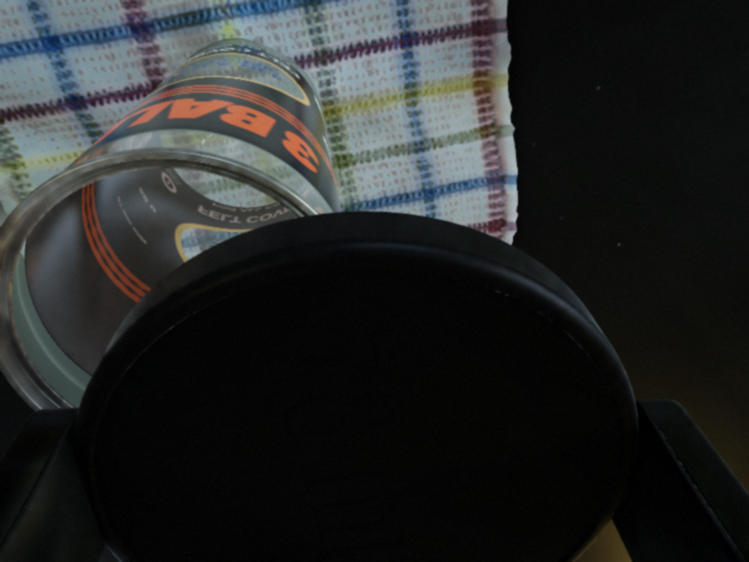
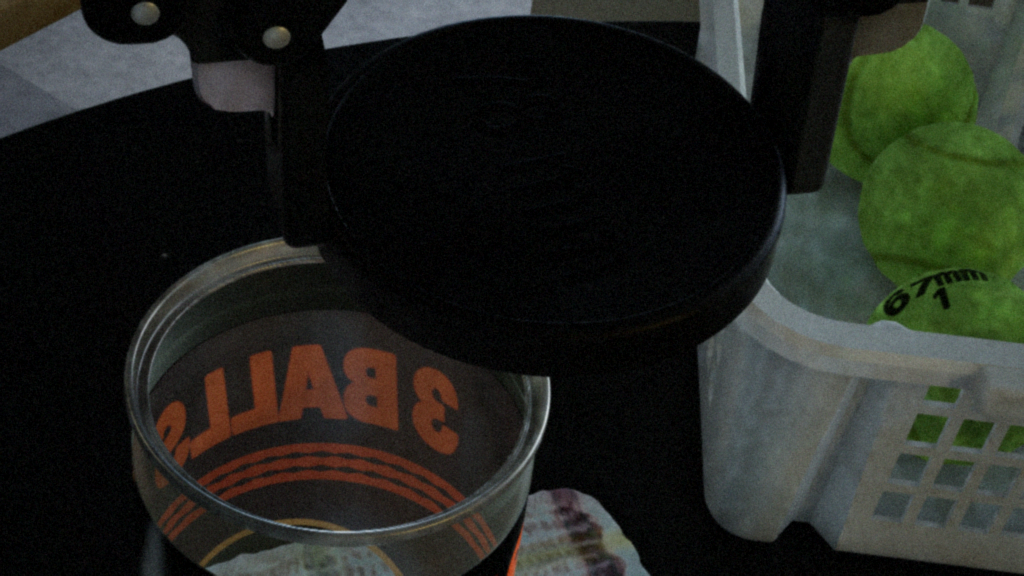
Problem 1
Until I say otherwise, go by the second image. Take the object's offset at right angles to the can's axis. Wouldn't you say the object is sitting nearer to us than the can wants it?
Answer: No
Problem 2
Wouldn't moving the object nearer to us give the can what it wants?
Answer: Yes
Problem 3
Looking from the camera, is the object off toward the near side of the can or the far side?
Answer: Far side
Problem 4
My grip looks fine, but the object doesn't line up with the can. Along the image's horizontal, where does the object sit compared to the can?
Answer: To the right of it.
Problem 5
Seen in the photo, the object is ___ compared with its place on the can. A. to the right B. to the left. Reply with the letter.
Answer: A
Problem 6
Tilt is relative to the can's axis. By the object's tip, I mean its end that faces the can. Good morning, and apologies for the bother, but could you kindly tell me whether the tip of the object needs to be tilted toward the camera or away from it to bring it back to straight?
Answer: Toward
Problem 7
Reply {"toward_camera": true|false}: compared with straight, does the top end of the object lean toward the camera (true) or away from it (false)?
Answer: {"toward_camera": true}
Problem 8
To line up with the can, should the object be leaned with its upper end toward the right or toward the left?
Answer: Its upper end should be leaned toward the right.
